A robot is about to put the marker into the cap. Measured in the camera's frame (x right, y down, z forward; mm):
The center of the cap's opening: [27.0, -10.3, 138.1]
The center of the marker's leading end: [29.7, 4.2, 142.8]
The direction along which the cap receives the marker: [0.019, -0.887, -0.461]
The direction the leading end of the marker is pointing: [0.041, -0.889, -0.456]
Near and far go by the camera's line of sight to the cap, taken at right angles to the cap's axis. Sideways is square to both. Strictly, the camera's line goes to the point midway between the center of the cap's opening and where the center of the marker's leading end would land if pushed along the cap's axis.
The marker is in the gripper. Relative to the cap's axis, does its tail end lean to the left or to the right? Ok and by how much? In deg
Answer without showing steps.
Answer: Left, 1.1°

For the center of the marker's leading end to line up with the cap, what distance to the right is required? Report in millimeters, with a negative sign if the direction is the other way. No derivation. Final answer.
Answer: -3.5

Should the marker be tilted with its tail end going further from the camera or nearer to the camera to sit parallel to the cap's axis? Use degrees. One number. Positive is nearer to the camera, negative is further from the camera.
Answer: -0.6

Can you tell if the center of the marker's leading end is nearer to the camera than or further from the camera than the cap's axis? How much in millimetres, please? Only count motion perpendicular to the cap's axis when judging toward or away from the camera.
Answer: Nearer, 1.8 mm
